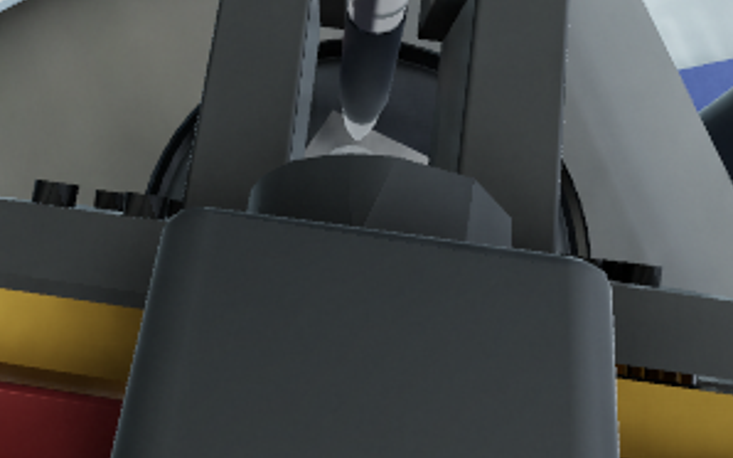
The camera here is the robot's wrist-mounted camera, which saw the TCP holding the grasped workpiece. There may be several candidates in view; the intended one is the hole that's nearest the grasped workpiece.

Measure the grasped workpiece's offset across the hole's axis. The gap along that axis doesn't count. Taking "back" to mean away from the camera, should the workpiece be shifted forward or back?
forward
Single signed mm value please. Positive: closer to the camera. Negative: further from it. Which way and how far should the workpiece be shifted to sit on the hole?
6.0
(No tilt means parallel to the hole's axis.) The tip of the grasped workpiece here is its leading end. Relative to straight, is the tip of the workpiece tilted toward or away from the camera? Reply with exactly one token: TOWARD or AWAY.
AWAY
